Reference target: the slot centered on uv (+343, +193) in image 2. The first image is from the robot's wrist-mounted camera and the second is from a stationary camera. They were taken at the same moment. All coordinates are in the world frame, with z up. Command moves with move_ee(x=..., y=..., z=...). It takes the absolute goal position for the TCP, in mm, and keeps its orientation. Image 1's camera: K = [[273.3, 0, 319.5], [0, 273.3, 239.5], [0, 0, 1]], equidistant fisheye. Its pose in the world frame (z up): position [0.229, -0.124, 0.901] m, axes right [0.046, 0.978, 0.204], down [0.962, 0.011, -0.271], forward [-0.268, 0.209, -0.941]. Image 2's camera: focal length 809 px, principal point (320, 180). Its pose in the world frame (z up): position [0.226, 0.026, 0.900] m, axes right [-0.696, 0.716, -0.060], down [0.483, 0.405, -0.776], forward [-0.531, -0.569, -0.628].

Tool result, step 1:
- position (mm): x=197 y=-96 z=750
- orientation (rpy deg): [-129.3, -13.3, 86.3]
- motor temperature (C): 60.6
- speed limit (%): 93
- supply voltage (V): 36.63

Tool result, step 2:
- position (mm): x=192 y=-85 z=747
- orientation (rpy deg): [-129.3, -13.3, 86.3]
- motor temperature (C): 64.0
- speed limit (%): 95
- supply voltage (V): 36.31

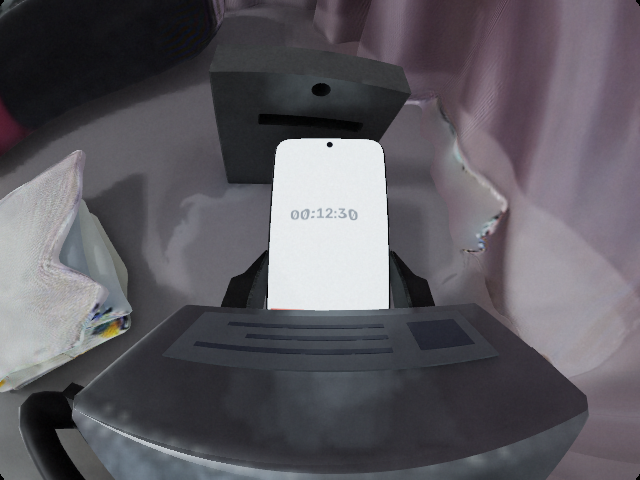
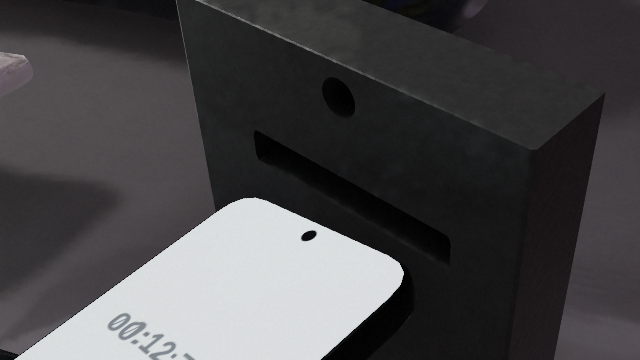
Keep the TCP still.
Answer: move_ee(x=192, y=-85, z=747)
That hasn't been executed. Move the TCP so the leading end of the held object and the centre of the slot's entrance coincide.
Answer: move_ee(x=176, y=-96, z=745)
